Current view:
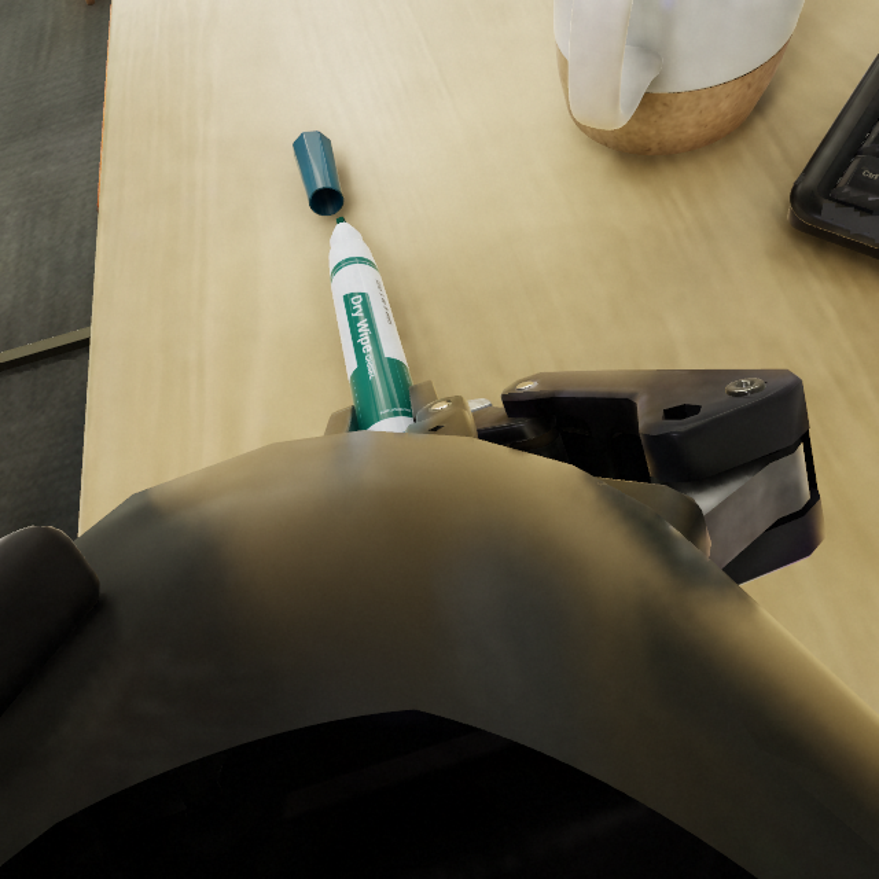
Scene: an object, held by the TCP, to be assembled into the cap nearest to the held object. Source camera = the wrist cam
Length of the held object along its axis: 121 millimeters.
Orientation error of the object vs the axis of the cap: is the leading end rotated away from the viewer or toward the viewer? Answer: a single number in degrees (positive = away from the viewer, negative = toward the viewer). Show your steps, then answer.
If it were straight, the object would be seen about 41° from end-on
It's seen about 32° from end-on
Its rear end leans 41 - 32 = 9° toward the viewer, so its leading end points away from the viewer
Final answer: +9
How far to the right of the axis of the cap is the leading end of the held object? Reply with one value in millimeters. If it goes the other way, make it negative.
+3.8
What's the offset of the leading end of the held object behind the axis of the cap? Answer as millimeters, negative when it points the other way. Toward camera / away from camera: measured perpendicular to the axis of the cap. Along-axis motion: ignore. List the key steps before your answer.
Leading end at [341, 220], cap at [326, 201]
Gap along the axis ≈ 17.4 mm
Pushed straight in, it lands at [333, 191]
Its miss has a component of 8.5 px toward the viewer
Scale that way ≈ 2.07 px/mm
Offset = 8.5 / 2.07 = 4.1 mm
Final answer: -4.1
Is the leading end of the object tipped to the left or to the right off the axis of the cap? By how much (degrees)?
1° right
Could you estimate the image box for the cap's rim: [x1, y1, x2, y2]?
[310, 188, 342, 214]
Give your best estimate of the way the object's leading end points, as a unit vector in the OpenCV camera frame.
[-0.23, -0.77, 0.60]
